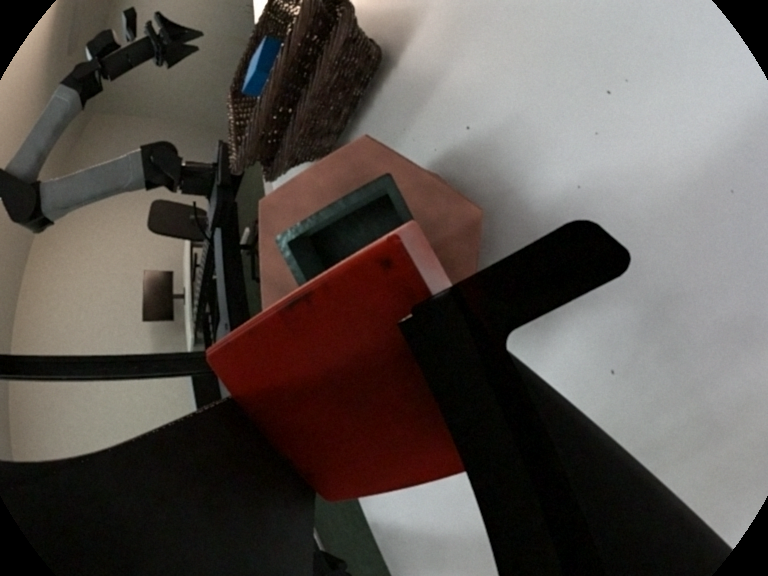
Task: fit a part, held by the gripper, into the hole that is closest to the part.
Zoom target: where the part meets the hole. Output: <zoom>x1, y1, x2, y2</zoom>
<zoom>220, 160, 560, 500</zoom>
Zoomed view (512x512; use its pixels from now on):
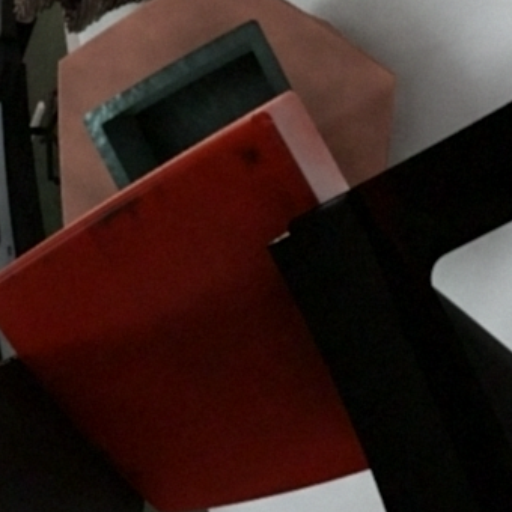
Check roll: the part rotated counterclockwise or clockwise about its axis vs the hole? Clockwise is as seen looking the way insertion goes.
Counterclockwise
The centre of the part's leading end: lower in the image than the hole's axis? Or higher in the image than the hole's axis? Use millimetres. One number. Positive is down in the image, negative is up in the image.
12
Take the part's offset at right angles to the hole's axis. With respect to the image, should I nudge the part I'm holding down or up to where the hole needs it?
up
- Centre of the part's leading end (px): (252, 243)
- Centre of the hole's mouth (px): (210, 163)
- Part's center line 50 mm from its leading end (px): (194, 385)
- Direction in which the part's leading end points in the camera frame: [0.16, -0.26, 0.95]
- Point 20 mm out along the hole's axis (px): (191, 179)
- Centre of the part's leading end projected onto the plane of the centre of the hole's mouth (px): (266, 206)
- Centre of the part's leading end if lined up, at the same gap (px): (180, 189)
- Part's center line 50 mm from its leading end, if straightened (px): (197, 384)
